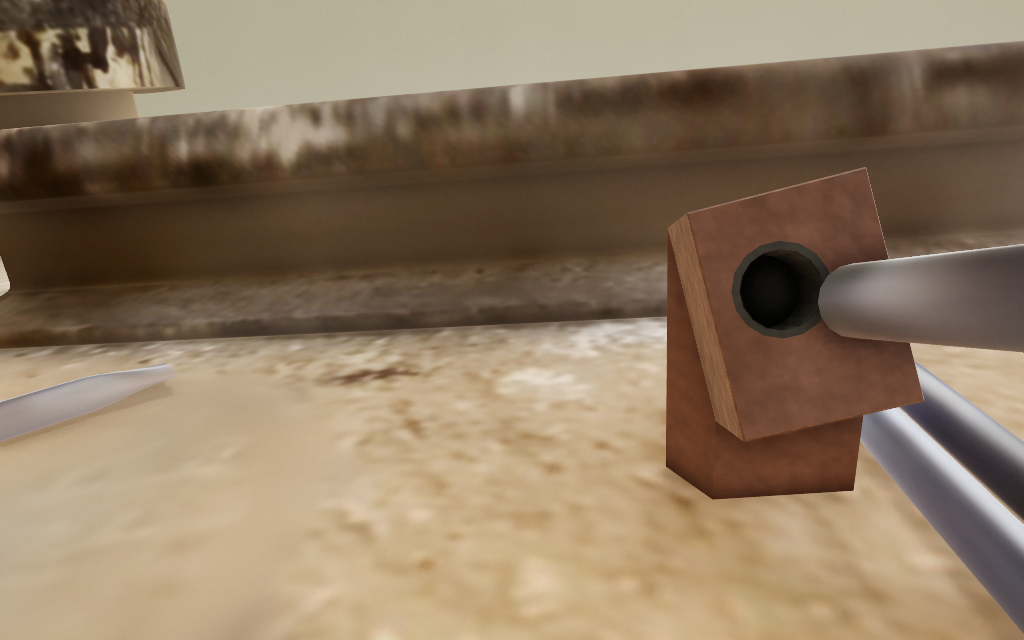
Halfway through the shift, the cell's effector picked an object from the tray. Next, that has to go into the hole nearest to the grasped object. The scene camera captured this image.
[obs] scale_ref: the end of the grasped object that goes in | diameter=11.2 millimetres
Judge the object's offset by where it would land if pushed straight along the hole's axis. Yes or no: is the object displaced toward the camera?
No
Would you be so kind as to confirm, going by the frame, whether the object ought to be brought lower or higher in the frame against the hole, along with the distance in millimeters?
Higher, 2.5 mm
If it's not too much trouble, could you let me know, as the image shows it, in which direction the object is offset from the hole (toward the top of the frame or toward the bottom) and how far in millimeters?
Toward the bottom of the frame, 2.5 mm
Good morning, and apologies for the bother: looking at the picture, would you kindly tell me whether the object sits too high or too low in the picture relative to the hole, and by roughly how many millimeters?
Too low, by 2.5 mm
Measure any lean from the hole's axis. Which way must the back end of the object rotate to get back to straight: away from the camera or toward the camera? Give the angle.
Toward the camera, 8°
